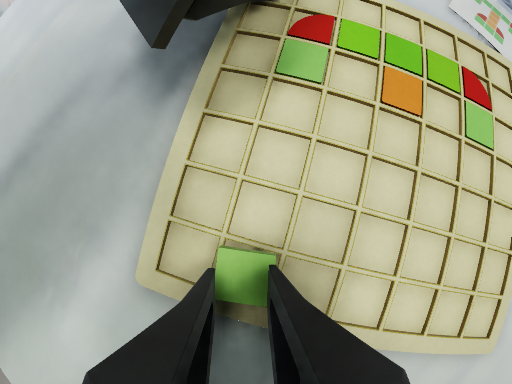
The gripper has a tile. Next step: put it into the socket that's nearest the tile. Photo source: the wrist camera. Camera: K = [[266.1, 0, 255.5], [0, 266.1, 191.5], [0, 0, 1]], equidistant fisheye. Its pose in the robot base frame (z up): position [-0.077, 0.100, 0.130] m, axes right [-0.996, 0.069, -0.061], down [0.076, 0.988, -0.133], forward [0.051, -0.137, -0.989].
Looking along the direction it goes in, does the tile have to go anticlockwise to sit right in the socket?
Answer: No
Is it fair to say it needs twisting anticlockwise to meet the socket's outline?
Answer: No
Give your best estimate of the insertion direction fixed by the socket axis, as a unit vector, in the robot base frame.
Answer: [0.00, 0.00, -1.00]
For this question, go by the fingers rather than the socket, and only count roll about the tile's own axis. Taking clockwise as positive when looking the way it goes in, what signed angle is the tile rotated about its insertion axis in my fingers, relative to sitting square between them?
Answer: 7°
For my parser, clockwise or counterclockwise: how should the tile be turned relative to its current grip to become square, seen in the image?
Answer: counterclockwise
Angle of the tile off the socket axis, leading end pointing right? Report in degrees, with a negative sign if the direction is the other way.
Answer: -3
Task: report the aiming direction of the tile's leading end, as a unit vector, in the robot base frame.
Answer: [0.04, -0.21, -0.98]
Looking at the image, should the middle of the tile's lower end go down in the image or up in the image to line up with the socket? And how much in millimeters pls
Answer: Up, 0.2 mm
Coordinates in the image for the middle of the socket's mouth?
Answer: (245, 273)
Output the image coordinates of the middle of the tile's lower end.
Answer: (243, 275)
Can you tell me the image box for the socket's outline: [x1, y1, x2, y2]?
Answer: [211, 238, 281, 306]
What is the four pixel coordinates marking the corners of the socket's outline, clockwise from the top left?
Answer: (225, 238), (281, 254), (265, 306), (211, 290)
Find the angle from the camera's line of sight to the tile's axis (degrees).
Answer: 22°
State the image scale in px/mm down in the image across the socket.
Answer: 2.1
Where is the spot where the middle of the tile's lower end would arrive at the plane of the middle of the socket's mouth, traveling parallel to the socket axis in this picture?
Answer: (244, 273)
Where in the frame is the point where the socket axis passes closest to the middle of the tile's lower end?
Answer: (244, 274)
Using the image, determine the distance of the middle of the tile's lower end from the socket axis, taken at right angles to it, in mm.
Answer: 0.3 mm
